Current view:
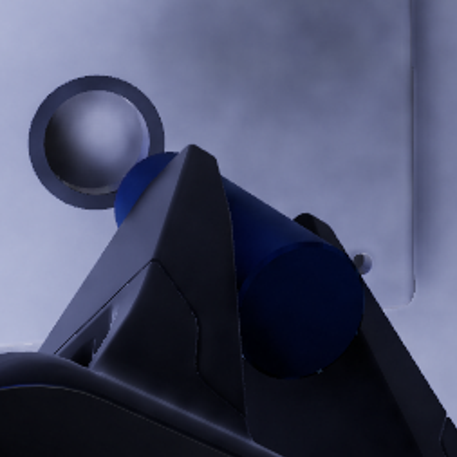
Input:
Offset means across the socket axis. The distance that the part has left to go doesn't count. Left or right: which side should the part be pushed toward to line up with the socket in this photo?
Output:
left
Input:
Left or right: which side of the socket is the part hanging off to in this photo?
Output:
right
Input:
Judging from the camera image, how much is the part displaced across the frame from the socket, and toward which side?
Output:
8 mm toward the right
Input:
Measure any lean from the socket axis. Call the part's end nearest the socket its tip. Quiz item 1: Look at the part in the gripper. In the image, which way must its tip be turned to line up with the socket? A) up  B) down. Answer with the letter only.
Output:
B
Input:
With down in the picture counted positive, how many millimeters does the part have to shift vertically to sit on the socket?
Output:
-7 mm
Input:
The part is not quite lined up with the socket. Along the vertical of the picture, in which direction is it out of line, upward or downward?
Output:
Downward
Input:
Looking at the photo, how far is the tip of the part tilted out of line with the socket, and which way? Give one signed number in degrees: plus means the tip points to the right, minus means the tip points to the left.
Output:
-7.9°
